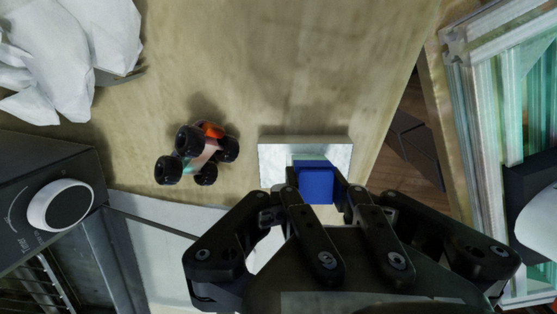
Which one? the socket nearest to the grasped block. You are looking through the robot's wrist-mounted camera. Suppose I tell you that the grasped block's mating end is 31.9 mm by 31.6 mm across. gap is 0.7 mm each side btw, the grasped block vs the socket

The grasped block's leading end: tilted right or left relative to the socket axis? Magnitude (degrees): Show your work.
Leading end at (307, 170)
30 mm back along its center line: (312, 181)
If it were straight, that would be at (310, 188)
The difference has a component of 3.6 px right
At about 1.2 px/mm, that's 3.6 / 1.2 = 3.0 mm
Its rear end leans asin(3.0 / 30) = 6° that way, so its leading end points left
So: 6 degrees left
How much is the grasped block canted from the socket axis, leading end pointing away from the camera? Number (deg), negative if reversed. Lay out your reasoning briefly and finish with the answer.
If it were straight, the grasped block would be seen about 32° from end-on
It's seen about 19° from end-on
Its rear end leans 32 - 19 = 13° towards the camera, so its leading end points away from the camera
So: 13
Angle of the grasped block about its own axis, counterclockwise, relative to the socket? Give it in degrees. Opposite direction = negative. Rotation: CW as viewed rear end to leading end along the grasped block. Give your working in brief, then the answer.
Across its leading end, its midline runs from (291, 170) to (323, 170)
Matched to the socket, that would run from (291, 170) to (323, 169)
So it's rolled about 1° clockwise
So: -1
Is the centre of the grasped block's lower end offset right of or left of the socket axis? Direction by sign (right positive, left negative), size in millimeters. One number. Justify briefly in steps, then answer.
Leading end at (307, 170), socket at (302, 168)
Gap along the axis ≈ 7.5 mm
Pushed straight in, it lands at (306, 166)
Its miss has a component of 4.7 px right
Scale that way ≈ 0.99 px/mm
Offset = 4.7 / 0.99 = 4.7 mm
So: 4.7
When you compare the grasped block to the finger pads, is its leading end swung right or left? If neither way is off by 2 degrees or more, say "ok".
ok
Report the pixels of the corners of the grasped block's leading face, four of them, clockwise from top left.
(291, 154), (324, 154), (322, 185), (291, 185)
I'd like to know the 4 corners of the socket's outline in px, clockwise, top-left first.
(286, 153), (319, 153), (317, 181), (286, 181)
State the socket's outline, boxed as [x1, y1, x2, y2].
[286, 153, 319, 181]
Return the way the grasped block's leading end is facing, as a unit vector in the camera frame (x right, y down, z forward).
[-0.01, -0.23, 0.97]
